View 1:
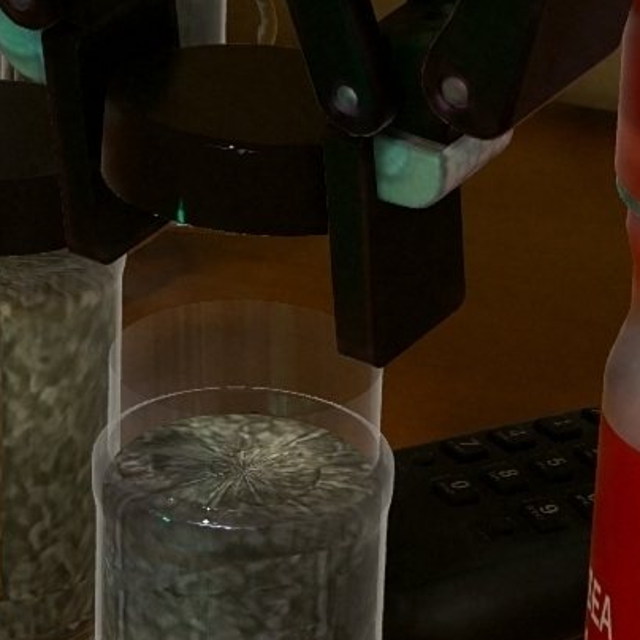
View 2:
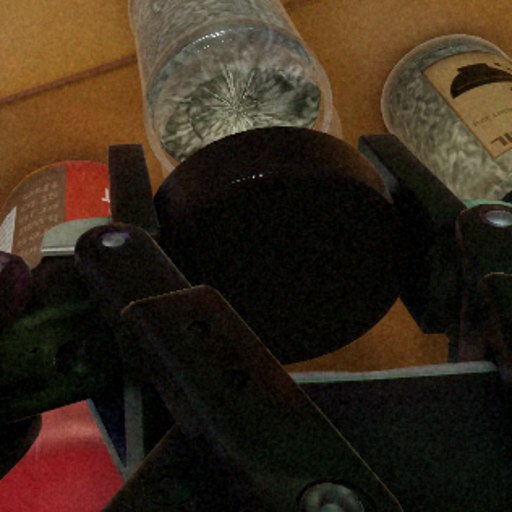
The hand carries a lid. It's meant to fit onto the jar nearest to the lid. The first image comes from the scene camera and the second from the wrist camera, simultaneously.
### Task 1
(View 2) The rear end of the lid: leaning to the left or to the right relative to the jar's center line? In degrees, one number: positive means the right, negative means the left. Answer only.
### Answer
-1

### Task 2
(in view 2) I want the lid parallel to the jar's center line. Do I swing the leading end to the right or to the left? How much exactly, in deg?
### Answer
1° left

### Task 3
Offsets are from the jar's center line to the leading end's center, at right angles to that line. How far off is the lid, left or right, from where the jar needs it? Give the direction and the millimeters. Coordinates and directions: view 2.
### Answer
2.2 mm left

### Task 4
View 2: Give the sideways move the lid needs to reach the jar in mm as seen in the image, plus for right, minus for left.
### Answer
+2.2 mm

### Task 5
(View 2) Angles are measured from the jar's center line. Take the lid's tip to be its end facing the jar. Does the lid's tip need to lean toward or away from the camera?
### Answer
It needs to lean away from the camera.

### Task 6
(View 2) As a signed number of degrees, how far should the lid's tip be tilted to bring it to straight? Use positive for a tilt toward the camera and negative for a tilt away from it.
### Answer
-4°

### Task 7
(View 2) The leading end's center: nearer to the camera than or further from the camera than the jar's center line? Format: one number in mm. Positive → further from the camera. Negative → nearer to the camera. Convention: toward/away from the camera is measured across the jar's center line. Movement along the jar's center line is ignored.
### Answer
-2.6

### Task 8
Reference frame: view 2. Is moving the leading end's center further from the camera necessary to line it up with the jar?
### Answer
Yes
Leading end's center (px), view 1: (259, 179)
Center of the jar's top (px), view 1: (243, 448)
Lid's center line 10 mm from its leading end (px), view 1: (264, 112)
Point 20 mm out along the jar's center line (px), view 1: (247, 324)
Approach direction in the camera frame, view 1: [-0.02, 0.90, 0.44]
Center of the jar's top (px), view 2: (239, 117)
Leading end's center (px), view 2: (266, 227)
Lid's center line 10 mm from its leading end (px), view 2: (278, 265)
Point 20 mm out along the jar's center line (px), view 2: (256, 163)
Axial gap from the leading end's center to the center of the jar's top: 44.0 mm
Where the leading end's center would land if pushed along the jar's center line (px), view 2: (227, 111)
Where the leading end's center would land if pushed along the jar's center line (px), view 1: (251, 458)
